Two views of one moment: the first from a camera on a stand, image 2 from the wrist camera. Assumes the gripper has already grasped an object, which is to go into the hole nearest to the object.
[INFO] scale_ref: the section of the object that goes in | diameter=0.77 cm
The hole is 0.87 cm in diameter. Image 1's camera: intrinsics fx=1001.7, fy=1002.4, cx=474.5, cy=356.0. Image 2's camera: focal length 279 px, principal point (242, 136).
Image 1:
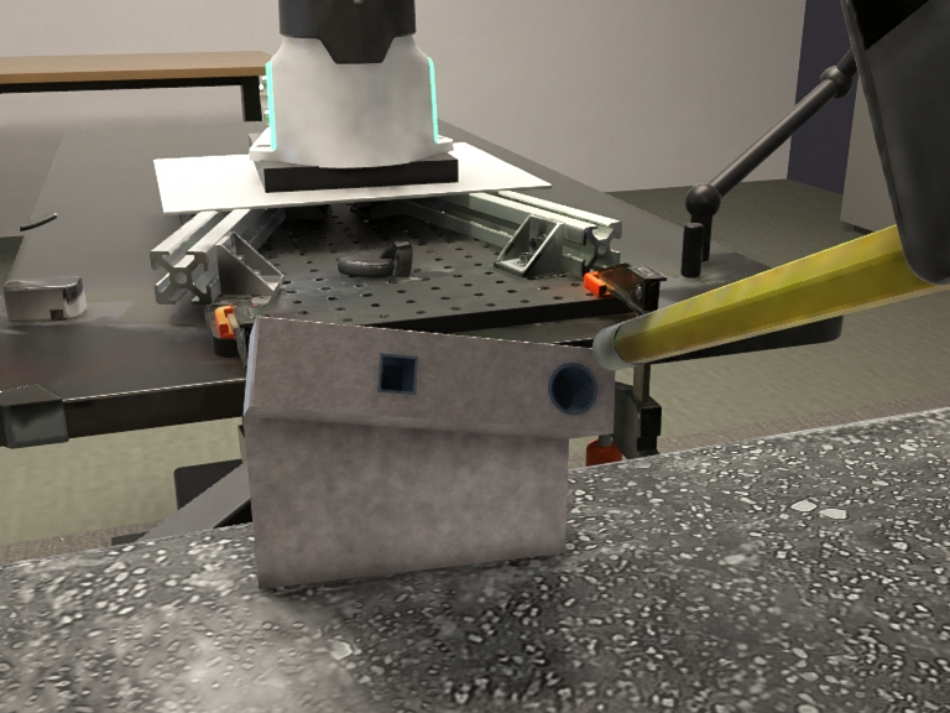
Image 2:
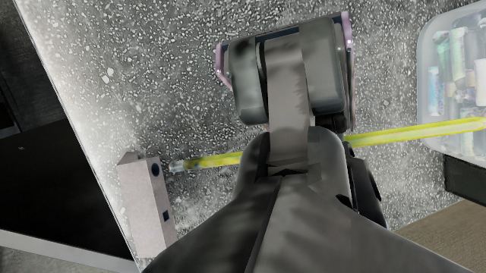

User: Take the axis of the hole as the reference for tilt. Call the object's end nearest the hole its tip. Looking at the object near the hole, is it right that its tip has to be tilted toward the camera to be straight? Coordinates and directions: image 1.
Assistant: Yes
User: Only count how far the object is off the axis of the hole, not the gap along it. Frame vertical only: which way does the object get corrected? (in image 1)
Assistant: Toward the bottom
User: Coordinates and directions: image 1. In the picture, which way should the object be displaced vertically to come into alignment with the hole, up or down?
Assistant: Down
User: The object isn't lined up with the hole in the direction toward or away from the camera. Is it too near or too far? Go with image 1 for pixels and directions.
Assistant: Too far
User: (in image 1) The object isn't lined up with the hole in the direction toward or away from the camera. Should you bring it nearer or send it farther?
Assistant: Nearer
